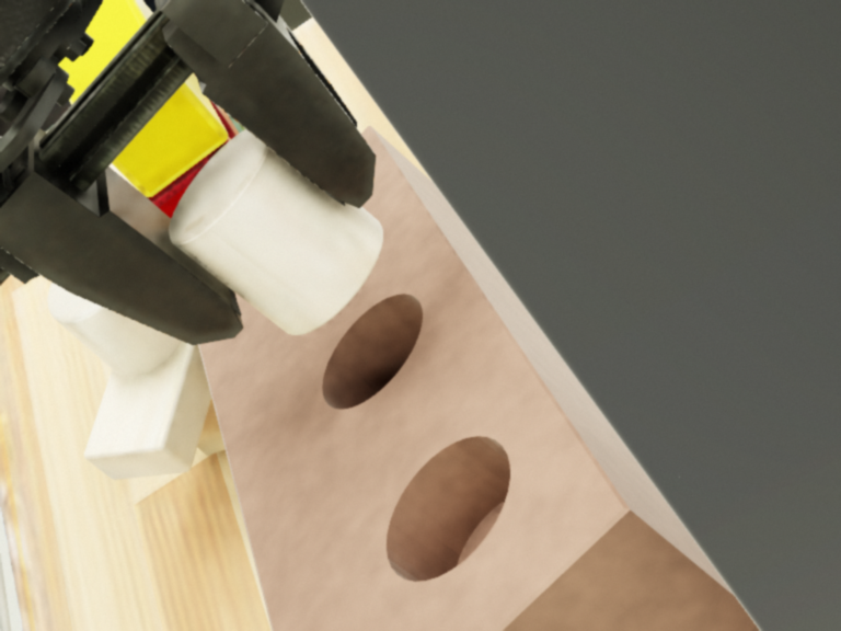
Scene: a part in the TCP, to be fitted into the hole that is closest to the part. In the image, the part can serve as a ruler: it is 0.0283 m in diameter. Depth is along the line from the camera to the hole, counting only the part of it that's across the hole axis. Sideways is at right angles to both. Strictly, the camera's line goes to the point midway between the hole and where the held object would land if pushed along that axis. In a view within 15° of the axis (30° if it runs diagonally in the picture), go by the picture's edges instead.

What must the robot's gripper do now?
Swing the part's back end 2° toward the camera, pivoting on its leading end. Move the part 0.67 cm down in the image and 1.32 cm away from the camera. Then push it straight in.
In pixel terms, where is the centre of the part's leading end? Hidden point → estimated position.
(333, 277)
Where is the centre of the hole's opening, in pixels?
(371, 350)
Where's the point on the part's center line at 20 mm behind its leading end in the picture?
(258, 215)
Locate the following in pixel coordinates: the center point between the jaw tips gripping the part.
(291, 245)
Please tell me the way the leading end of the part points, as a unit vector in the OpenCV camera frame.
[0.69, 0.57, 0.45]
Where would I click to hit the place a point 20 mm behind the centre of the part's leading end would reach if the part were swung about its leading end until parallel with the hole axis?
(259, 216)
